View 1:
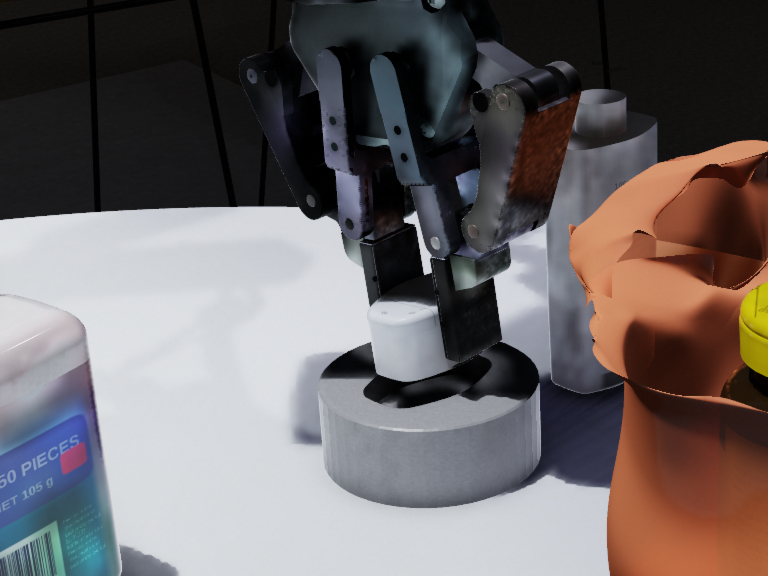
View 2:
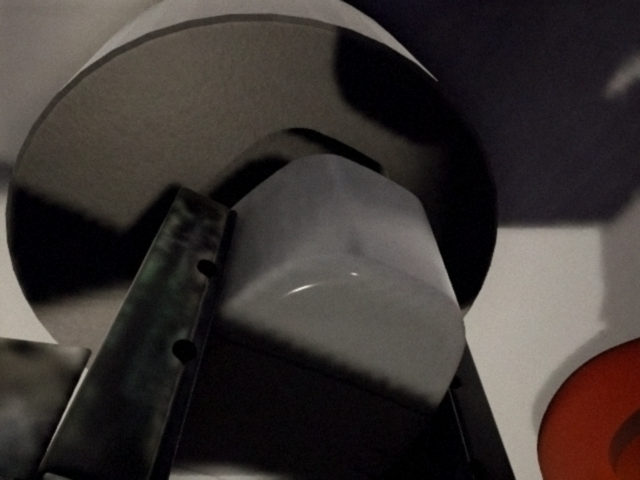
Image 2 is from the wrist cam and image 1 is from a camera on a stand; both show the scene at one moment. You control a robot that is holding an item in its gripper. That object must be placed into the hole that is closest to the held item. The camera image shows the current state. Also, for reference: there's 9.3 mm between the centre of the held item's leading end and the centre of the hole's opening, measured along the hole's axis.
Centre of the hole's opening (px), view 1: (428, 377)
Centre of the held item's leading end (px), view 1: (436, 352)
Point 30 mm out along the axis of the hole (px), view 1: (423, 298)
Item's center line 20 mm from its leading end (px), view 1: (428, 298)
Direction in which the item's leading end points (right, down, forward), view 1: [0.15, 0.92, 0.37]
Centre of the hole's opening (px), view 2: (266, 269)
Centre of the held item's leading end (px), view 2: (289, 298)
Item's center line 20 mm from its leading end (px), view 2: (284, 414)
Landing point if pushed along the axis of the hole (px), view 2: (286, 260)
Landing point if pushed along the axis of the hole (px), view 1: (438, 376)
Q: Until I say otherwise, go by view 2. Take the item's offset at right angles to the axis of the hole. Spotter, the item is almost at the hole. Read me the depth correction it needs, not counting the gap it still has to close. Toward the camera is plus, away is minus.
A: -1.5 mm
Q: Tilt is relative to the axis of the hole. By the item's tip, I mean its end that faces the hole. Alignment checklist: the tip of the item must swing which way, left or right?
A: left
